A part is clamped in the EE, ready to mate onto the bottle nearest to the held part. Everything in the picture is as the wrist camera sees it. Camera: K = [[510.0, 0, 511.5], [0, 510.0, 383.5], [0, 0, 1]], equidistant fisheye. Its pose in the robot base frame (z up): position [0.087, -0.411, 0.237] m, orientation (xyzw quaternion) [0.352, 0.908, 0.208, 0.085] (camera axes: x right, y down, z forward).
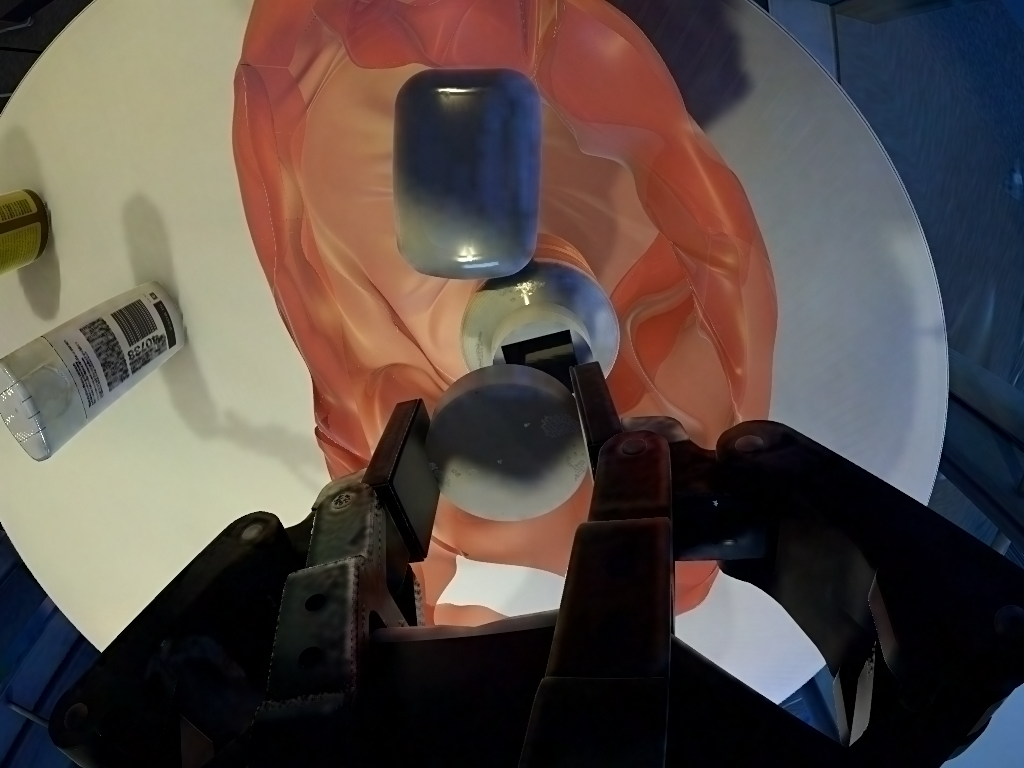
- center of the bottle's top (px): [543, 369]
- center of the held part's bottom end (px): [507, 435]
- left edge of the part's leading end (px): [431, 438]
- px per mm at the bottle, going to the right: 3.3
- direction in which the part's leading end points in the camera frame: [0.00, -0.43, 0.90]
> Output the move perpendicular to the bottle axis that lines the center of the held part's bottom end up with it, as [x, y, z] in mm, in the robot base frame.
[-10.9, 3.6, 0.0]
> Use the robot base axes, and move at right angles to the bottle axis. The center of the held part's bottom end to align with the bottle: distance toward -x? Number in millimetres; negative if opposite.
11
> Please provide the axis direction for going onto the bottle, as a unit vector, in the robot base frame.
[0.00, 0.00, -1.00]
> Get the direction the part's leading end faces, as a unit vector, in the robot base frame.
[0.01, 0.00, -1.00]
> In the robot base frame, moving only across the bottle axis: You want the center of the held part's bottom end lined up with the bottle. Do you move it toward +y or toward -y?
+y
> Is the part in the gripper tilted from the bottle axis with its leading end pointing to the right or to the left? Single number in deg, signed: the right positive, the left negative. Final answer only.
0
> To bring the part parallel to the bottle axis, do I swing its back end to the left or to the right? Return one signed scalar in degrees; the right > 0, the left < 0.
0
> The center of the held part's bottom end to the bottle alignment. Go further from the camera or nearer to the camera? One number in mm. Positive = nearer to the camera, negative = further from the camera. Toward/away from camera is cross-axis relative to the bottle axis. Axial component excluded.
4
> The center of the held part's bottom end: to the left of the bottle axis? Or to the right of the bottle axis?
left
